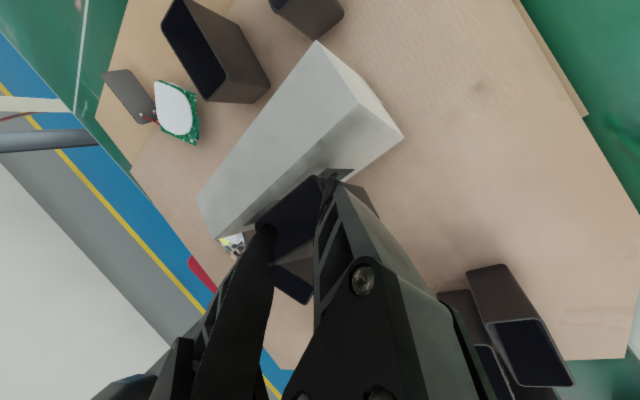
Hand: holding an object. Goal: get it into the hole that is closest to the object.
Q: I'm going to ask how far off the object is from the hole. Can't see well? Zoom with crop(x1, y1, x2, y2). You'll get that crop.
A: crop(170, 90, 410, 330)
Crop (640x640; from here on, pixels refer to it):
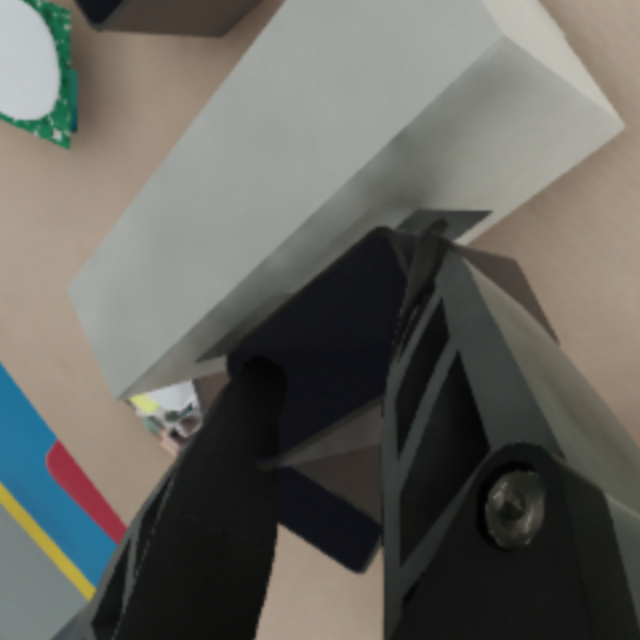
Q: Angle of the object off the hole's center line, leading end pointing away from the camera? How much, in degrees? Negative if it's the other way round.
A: 9
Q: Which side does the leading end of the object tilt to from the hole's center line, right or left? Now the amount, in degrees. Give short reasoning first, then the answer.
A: Leading end at x=373, y=300
10 mm back along its center line: x=388, y=337
If it were straight, that would be at x=393, y=336
The difference has a component of 5.0 px left
At about 4.3 px/mm, that's 5.0 / 4.3 = 1.2 mm
Its rear end leans asin(1.2 / 10) = 7° that way, so its leading end points right
So: 7° right
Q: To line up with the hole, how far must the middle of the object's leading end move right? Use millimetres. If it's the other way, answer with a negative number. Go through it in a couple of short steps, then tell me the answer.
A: Leading end at x=373, y=300, hole at x=352, y=283
Gap along the axis ≈ 6.0 mm
Pushed straight in, it lands at x=361, y=278
Its miss has a component of 9.7 px right
Scale that way ≈ 4.18 px/mm
Offset = 9.7 / 4.18 = 2.3 mm
So: -2.3
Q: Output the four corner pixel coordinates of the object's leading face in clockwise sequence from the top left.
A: x=223, y=352, x=382, y=219, x=509, y=251, x=367, y=348
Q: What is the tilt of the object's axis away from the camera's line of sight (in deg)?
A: 69
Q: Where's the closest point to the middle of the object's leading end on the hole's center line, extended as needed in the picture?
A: x=364, y=304
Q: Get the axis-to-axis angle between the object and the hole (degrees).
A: 11
